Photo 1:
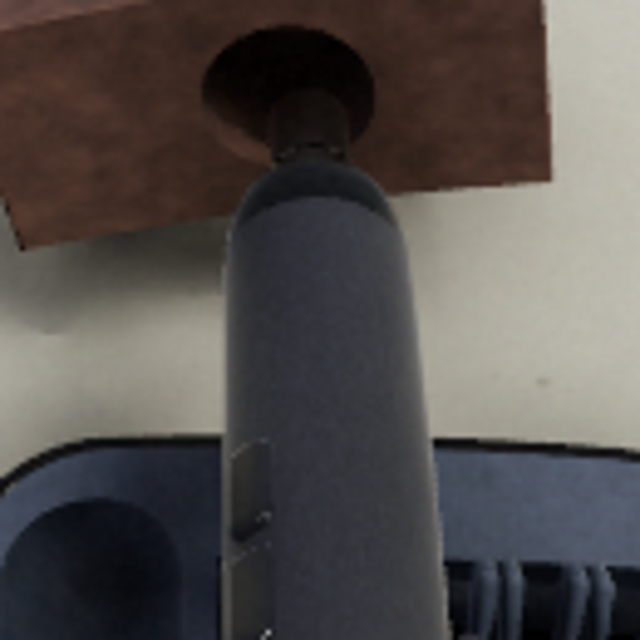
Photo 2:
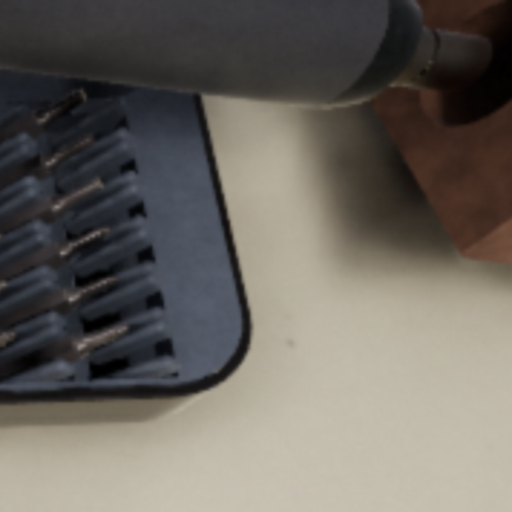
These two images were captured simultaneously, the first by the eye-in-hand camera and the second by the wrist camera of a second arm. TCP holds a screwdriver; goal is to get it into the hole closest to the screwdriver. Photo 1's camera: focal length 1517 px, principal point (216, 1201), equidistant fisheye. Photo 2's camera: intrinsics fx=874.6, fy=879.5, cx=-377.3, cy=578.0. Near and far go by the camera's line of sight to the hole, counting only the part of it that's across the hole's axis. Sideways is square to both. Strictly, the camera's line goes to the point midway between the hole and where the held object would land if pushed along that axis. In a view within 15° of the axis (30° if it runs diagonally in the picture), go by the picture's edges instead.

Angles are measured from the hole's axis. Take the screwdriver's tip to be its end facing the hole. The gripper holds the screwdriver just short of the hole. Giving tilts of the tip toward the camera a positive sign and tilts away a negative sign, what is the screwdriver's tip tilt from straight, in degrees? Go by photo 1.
+2.9°

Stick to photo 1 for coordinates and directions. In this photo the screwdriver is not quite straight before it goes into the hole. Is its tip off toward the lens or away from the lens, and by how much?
Toward the lens, 2.9°

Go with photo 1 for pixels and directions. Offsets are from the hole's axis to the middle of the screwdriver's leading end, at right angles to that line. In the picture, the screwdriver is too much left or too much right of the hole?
Too much right
